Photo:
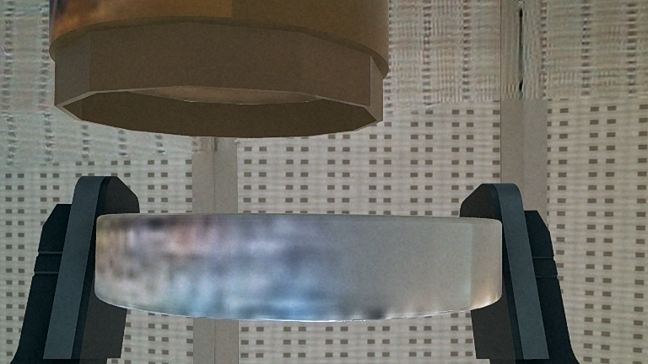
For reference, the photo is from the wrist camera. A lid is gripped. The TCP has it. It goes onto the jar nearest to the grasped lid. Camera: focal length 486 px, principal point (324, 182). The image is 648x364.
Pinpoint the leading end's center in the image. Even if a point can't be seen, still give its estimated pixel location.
(302, 219)

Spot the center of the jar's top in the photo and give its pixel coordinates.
(229, 120)

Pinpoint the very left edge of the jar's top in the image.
(67, 117)

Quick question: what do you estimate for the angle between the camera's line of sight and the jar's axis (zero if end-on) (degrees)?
81°

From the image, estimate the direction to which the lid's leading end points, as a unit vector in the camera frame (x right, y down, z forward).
[0.01, -1.00, 0.10]

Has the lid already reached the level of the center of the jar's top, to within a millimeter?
no

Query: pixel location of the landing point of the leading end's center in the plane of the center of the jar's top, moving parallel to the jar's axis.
(303, 112)

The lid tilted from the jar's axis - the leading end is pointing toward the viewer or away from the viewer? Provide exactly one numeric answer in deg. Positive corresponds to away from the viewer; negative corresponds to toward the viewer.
+4

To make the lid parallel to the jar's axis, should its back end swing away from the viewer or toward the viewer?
away

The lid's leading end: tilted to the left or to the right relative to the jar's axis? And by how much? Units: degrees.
right, 1°

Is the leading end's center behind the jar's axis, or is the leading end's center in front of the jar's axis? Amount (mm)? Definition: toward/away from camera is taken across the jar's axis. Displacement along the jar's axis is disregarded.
in front, 14.4 mm

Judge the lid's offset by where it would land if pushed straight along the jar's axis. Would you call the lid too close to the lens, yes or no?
Yes
